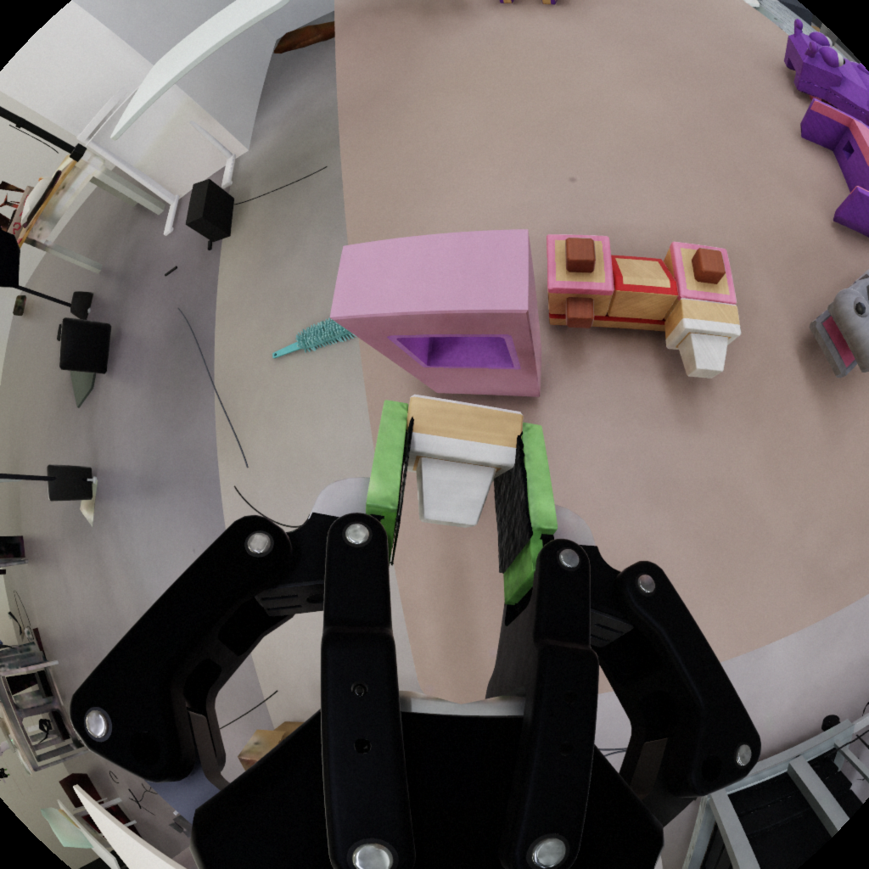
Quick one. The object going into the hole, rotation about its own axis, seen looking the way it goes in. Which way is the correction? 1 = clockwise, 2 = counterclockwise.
2
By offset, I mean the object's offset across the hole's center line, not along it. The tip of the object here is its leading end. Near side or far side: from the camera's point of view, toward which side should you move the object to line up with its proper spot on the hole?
Far side
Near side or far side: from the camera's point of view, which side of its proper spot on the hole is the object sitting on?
Near side
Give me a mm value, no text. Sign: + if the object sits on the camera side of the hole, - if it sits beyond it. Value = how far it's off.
21
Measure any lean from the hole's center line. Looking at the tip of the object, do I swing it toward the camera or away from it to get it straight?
Toward
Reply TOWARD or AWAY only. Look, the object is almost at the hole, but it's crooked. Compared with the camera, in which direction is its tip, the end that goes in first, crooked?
AWAY
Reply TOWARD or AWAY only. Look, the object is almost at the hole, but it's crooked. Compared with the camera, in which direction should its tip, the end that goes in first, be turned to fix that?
TOWARD
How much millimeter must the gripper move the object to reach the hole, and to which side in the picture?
2 mm to the left
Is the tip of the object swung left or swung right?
It's swung right.
